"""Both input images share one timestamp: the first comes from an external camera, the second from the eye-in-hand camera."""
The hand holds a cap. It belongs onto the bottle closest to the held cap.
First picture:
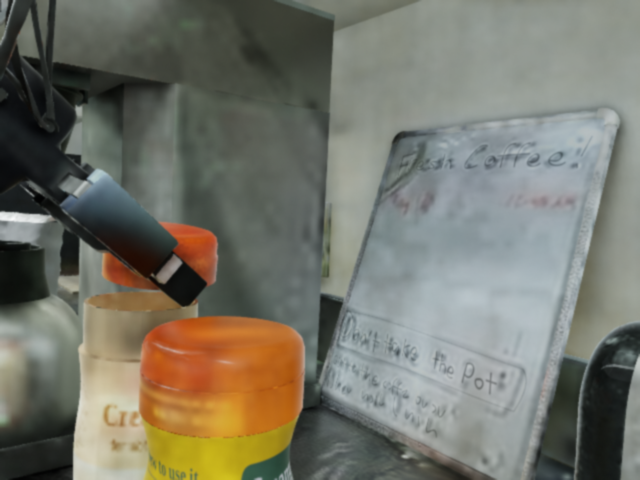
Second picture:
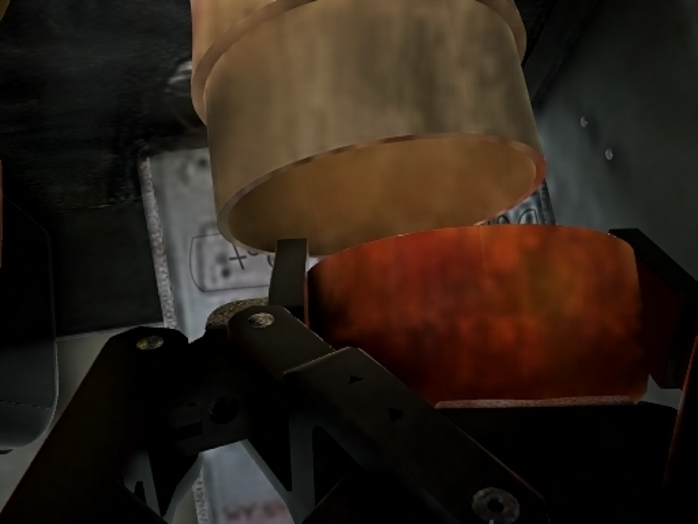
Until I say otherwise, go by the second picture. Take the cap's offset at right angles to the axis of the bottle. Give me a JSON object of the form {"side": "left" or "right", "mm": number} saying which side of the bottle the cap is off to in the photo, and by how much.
{"side": "right", "mm": 15}
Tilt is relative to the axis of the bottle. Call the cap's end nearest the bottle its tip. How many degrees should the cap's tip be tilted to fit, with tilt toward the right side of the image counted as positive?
-7°
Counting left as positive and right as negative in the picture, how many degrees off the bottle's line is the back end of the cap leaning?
7°
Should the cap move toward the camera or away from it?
toward
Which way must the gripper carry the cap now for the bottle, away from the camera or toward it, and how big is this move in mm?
Toward the camera, 22 mm.
